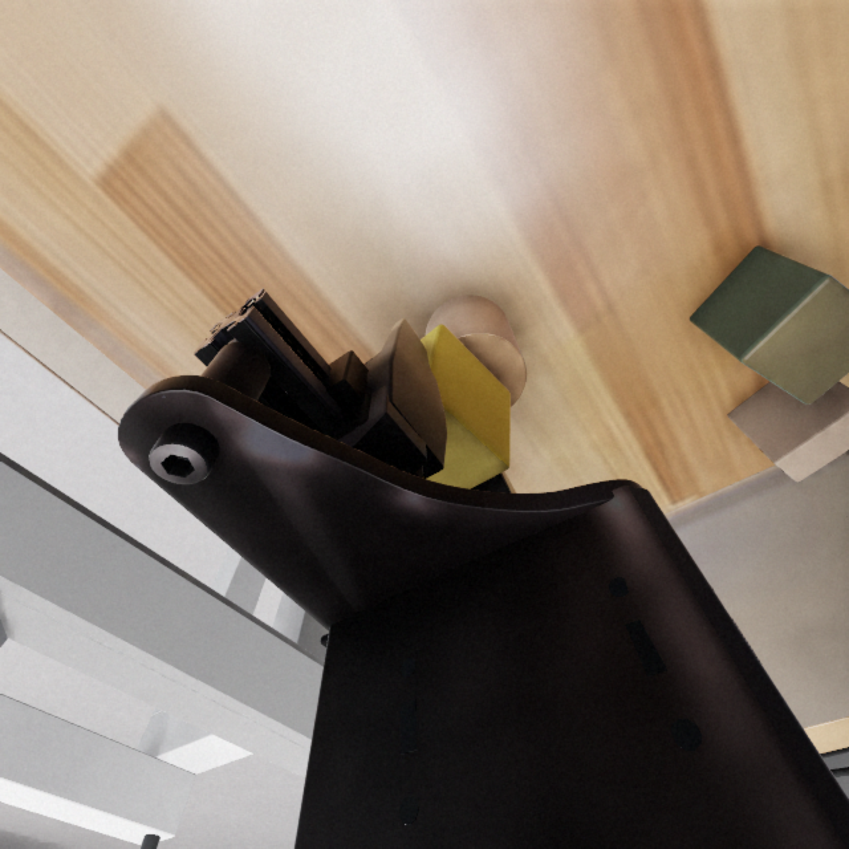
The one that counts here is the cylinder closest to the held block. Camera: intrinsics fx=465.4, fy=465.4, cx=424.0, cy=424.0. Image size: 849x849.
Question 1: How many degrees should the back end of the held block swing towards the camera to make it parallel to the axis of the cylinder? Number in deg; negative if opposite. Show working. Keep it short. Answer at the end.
Leading end at (437, 387)
10 mm back along its center line: (432, 410)
If it were straight, that would be at (438, 407)
The difference has a component of 2.5 px farther from the camera
At about 3.32 px/mm, that's 2.5 / 3.32 = 0.8 mm
Its back end leans asin(0.8 / 10) = 5° that way, so its leading end points closer to the camera
Answer: 5
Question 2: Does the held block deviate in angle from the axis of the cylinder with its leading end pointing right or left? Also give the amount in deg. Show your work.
Leading end at (437, 387)
10 mm back along its center line: (432, 410)
If it were straight, that would be at (438, 407)
The difference has a component of 6.5 px left
At about 3.93 px/mm, that's 6.5 / 3.93 = 1.7 mm
Its back end leans asin(1.7 / 10) = 10° that way, so its leading end points right
Answer: right, 10°
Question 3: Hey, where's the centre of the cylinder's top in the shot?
(476, 380)
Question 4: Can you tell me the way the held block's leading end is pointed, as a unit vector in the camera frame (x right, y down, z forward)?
[0.14, -0.64, 0.75]
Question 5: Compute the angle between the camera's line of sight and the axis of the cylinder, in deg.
30°
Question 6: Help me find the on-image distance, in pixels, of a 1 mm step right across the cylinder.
3.6
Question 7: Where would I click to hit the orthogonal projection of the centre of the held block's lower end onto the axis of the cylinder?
(478, 387)
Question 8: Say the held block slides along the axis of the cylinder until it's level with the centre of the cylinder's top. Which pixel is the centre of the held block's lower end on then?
(436, 381)
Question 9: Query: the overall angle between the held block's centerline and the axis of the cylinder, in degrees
10°
